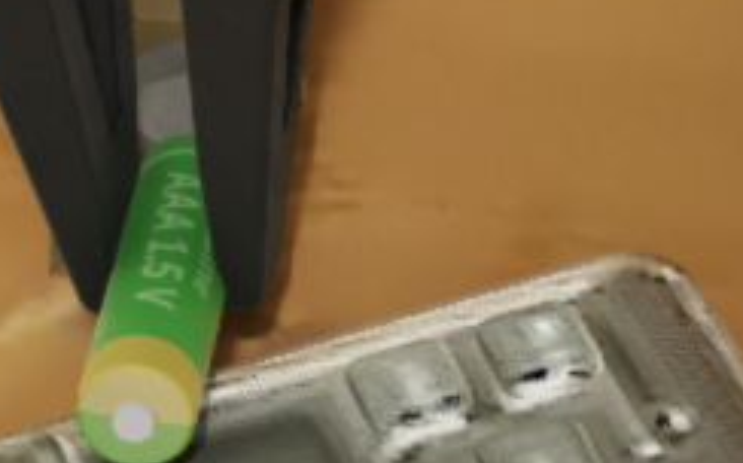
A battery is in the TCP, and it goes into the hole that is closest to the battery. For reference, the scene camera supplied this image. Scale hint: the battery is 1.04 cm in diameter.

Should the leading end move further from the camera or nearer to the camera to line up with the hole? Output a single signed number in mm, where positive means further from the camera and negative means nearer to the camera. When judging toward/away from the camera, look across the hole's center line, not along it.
-3.5
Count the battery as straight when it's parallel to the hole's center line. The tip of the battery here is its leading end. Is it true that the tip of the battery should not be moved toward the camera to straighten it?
No
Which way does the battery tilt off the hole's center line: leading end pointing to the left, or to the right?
right
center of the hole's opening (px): [190, 100]
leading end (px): [194, 180]
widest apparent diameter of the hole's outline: 126 px
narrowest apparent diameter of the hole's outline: 99 px
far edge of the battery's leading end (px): [194, 230]
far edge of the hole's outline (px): [190, 150]
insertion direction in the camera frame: [0.04, -0.57, 0.82]
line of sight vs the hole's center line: 37.1°
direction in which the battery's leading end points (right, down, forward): [0.17, -0.42, 0.89]
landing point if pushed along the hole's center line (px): [194, 130]
